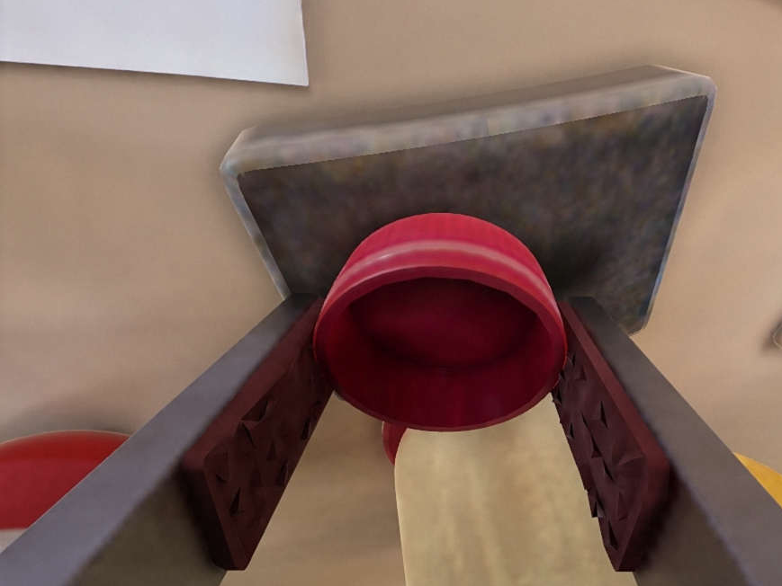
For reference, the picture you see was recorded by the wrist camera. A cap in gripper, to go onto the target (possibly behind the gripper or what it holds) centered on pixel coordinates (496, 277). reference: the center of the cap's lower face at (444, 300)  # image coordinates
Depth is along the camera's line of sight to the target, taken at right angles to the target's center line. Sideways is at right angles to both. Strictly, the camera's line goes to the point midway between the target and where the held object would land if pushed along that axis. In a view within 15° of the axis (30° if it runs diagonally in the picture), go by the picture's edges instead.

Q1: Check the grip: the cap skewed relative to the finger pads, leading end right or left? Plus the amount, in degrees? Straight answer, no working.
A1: 0 degrees
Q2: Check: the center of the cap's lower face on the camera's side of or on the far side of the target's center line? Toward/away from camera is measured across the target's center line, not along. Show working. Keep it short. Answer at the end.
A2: Leading end at (444, 300), target at (496, 277)
Gap along the axis ≈ 7.0 mm
Pushed straight on, it lands at (438, 280)
Its miss has a component of 20.7 px towards the camera
Scale that way ≈ 3.75 px/mm
Offset = 20.7 / 3.75 = 5.5 mm
So: camera's side
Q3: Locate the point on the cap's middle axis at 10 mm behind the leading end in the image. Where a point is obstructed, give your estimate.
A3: (442, 336)
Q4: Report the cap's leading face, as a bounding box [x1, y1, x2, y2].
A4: [344, 208, 543, 364]
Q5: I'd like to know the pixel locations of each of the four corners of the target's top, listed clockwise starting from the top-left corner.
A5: (211, 163), (729, 76), (646, 337), (339, 412)
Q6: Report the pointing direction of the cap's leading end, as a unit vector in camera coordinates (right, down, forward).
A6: [0.01, -0.69, 0.73]
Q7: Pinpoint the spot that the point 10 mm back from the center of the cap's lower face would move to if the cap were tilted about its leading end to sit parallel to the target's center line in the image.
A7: (455, 333)
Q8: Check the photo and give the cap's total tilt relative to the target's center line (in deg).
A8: 14
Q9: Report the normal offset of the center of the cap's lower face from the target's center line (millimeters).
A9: 12.9
